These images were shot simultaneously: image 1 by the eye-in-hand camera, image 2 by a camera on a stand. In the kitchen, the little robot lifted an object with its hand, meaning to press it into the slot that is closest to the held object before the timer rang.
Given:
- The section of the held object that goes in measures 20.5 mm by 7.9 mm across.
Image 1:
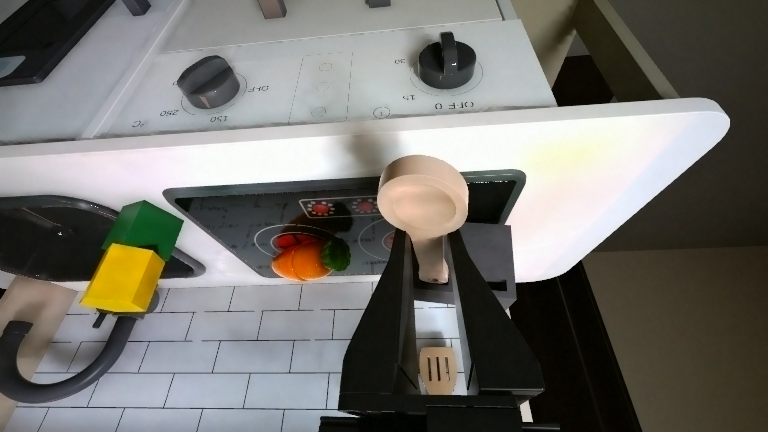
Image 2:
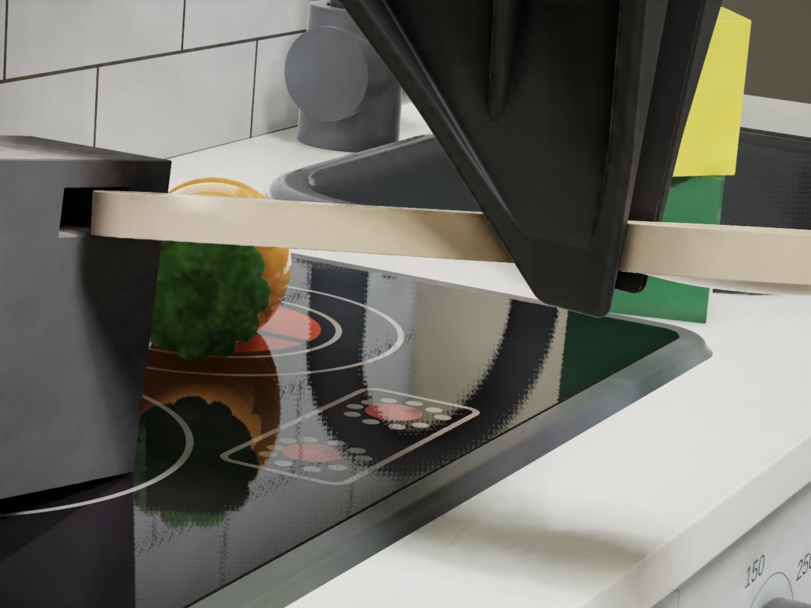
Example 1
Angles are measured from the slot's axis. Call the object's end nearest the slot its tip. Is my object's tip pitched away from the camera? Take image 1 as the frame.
Yes.
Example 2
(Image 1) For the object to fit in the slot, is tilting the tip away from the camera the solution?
No
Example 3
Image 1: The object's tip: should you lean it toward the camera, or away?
toward
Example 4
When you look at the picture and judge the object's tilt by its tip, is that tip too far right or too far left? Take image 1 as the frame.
The tip is too far right.
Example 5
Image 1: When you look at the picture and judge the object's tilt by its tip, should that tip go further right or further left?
The tip should go further left.
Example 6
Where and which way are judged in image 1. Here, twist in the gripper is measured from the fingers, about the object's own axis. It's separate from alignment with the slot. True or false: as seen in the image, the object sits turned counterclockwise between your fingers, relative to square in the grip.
False
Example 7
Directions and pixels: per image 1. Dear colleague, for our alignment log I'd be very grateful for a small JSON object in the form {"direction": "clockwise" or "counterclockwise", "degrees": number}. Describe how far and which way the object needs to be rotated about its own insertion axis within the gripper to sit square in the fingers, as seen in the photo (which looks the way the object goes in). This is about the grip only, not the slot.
{"direction": "counterclockwise", "degrees": 9}
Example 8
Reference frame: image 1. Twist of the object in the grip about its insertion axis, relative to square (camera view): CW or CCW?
CW
